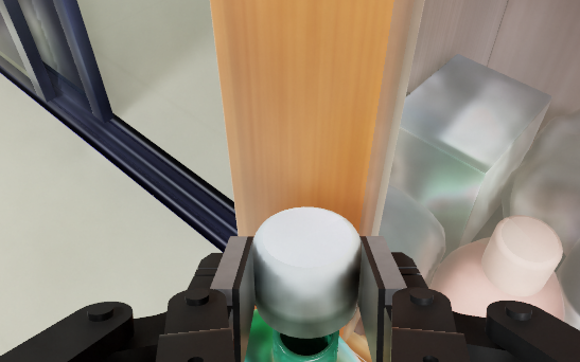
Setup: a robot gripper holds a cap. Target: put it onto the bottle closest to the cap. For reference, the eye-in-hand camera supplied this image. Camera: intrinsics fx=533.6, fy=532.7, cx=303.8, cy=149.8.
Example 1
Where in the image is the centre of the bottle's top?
(306, 329)
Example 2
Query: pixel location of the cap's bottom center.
(306, 296)
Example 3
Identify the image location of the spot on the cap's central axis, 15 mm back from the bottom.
(306, 259)
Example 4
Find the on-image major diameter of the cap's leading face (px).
102
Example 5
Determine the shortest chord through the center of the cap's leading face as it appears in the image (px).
77
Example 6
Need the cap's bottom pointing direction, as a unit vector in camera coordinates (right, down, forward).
[-0.01, 0.85, 0.52]
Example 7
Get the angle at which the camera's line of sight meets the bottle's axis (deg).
26
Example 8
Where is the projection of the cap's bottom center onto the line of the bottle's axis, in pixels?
(307, 296)
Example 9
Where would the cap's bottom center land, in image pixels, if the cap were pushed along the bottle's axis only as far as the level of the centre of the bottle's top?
(305, 328)
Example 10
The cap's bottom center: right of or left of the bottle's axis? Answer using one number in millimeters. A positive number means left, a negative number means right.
+0.3
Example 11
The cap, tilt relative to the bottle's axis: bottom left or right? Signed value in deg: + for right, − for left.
+1
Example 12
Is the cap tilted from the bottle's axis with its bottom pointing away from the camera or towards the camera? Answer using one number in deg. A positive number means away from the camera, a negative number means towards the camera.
-14
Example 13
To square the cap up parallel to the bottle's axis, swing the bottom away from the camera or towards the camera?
Away
